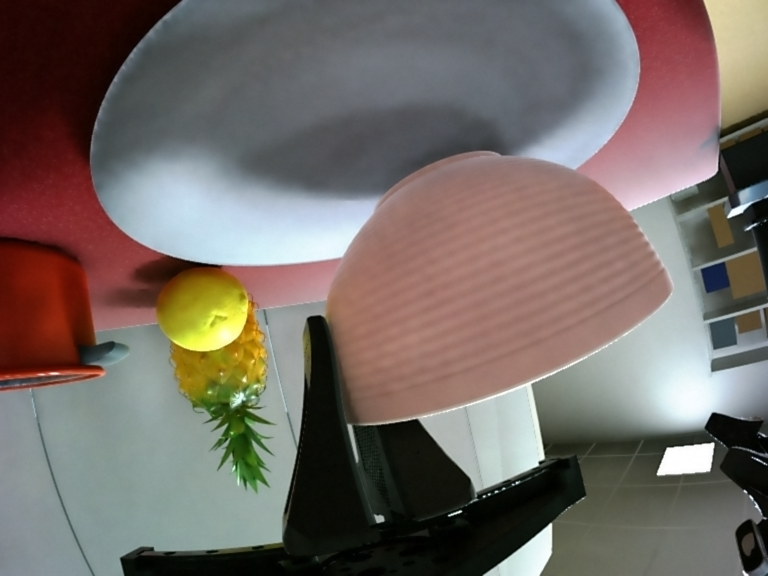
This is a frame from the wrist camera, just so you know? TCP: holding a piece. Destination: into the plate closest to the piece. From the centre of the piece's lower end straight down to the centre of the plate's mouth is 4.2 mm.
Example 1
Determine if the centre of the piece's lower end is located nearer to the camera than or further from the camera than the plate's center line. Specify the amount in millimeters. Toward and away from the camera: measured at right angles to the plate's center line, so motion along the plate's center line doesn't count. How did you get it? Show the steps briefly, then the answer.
Leading end at (440, 190), plate at (384, 184)
Gap along the axis ≈ 4.2 mm
Pushed straight in, it lands at (437, 182)
Its miss has a component of 12.9 px further from the camera
Scale that way ≈ 0.89 px/mm
Offset = 12.9 / 0.89 = 14.5 mm
So: further, 14.5 mm

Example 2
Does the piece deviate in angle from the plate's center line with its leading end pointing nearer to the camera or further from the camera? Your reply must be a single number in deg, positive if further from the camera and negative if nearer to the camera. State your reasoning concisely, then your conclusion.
If it were straight, the piece would be seen about 70° from end-on
It's seen about 70° from end-on
Its tail end leans 70 - 70 = 0°
So: 0

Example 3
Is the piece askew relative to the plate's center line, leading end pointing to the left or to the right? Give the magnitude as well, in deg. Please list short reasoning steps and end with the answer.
Leading end at (440, 190)
50 mm back along its center line: (486, 293)
If it were straight, that would be at (471, 299)
The difference has a component of 16.4 px to the right
At about 2.34 px/mm, that's 16.4 / 2.34 = 7.0 mm
Its tail end leans asin(7.0 / 50) = 8° that way, so its leading end points to the left
So: left, 8°

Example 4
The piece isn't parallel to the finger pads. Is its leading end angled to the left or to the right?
left

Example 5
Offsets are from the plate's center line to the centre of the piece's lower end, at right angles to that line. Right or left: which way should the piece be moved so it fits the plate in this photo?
left

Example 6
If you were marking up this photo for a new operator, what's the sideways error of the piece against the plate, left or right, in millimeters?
Right, 22.1 mm

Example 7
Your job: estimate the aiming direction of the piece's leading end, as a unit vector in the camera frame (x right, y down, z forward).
[-0.36, -0.92, 0.17]

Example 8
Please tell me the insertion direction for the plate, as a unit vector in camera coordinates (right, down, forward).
[-0.24, -0.96, 0.14]

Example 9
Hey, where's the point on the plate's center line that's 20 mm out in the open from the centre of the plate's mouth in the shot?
(396, 228)

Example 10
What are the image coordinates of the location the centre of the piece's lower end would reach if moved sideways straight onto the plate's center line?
(387, 192)
